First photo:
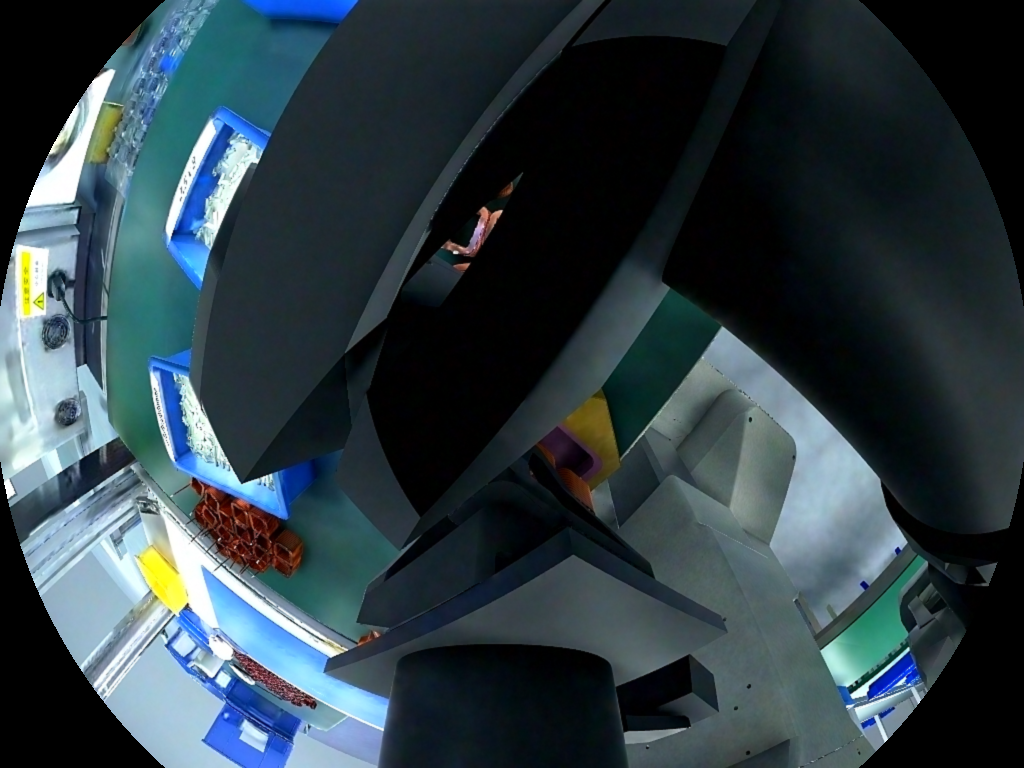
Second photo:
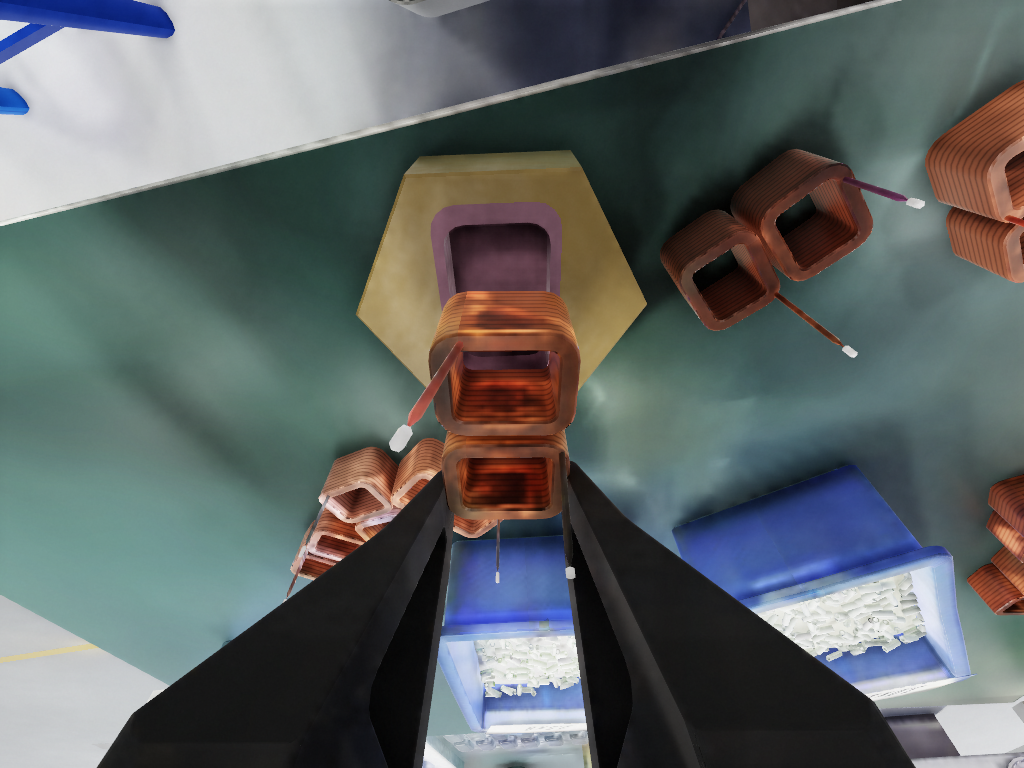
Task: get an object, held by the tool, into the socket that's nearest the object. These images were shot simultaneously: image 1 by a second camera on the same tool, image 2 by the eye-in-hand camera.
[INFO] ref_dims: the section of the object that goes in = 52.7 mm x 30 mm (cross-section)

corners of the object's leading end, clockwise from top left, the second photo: (440, 290), (570, 290), (557, 459), (457, 459)
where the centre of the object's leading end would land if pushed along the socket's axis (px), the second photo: (506, 324)
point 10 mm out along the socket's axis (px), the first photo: (549, 460)

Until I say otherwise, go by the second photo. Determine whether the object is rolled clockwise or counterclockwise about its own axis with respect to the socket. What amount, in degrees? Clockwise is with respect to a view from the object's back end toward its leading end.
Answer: clockwise, 2°

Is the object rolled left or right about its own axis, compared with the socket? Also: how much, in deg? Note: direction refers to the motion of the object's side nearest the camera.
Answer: right, 2°
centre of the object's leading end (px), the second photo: (506, 385)

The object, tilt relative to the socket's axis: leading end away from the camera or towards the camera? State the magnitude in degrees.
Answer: away, 5°

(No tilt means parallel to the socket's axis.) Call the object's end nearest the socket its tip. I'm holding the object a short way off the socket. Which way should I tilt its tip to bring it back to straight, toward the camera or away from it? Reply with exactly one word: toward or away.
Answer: toward
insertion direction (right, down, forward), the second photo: [-0.01, -0.61, 0.79]
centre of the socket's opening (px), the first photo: (549, 452)

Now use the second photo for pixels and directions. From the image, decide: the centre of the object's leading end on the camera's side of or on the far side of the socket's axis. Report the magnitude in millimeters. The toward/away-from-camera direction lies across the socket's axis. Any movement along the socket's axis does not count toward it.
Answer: far side, 5.0 mm

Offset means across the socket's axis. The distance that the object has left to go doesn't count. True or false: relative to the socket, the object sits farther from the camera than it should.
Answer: True
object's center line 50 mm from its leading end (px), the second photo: (503, 550)
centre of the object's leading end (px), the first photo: (540, 478)
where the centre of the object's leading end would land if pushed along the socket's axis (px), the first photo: (541, 448)
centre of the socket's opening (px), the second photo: (500, 310)
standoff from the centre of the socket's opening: 32.7 mm

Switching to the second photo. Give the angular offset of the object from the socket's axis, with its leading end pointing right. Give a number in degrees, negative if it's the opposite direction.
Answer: 1

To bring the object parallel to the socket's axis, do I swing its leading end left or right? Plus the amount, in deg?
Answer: left, 1°
